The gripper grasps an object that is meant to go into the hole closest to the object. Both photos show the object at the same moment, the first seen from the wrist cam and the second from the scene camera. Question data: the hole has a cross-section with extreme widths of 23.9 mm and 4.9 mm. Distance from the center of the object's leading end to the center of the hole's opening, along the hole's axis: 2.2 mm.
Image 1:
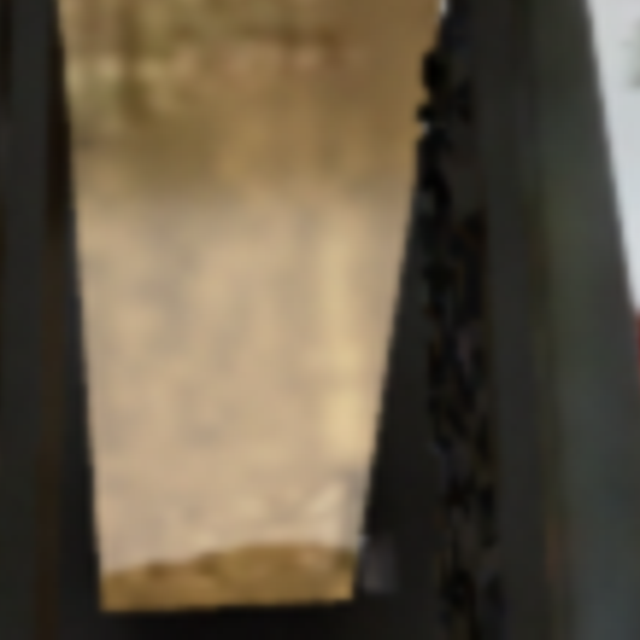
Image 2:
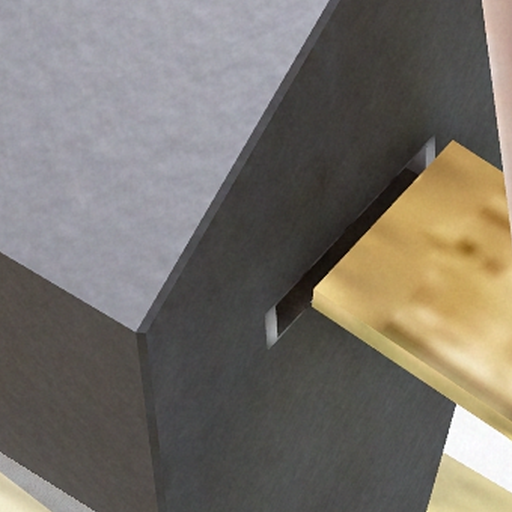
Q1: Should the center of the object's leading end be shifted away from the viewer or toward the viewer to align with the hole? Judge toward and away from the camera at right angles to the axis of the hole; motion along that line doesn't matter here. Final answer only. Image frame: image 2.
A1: away
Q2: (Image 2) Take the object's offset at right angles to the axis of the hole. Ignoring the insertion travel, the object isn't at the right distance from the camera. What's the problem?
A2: It's too close to the camera.
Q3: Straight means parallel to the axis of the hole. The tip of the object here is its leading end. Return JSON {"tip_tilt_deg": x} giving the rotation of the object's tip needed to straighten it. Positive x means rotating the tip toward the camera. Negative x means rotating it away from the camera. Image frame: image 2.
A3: {"tip_tilt_deg": -6}
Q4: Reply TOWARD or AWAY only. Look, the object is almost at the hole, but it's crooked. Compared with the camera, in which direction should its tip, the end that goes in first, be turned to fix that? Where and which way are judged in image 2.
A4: AWAY
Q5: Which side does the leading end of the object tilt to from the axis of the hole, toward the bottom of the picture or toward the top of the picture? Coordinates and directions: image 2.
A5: up
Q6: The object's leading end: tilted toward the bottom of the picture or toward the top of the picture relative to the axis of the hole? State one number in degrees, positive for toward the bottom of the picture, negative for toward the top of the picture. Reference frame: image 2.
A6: -4
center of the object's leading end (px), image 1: (226, 588)
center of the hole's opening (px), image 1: (246, 567)
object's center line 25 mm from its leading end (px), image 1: (231, 472)
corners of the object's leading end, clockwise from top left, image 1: (102, 578), (347, 566), (350, 599), (102, 611)
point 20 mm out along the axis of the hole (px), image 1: (251, 505)
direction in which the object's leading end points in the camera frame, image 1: [-0.04, 0.64, 0.76]
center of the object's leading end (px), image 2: (383, 222)
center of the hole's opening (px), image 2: (352, 240)
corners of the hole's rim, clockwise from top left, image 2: (425, 145), (425, 178), (277, 337), (275, 305)
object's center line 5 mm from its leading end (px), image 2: (425, 250)
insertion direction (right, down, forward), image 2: [-0.80, -0.46, 0.39]
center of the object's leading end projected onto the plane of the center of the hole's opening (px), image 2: (364, 211)
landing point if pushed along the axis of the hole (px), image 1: (225, 595)
